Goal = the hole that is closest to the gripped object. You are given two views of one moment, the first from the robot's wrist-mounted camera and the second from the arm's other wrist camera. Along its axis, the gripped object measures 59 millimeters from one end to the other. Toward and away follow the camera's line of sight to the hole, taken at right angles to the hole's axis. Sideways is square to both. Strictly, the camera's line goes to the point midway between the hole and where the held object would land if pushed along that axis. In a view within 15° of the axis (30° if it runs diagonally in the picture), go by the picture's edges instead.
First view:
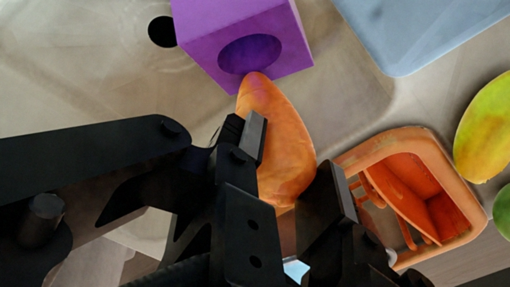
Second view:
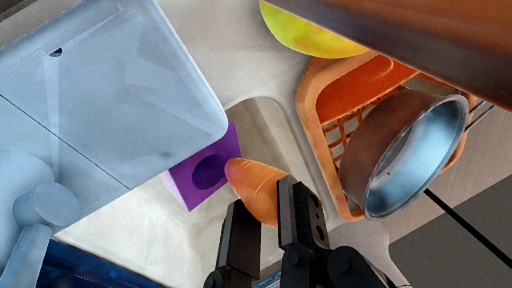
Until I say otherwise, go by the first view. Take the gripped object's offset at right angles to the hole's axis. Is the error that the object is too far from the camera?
Yes
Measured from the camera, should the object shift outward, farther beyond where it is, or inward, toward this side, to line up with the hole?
Inward
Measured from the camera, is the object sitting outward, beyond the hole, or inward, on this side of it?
Outward
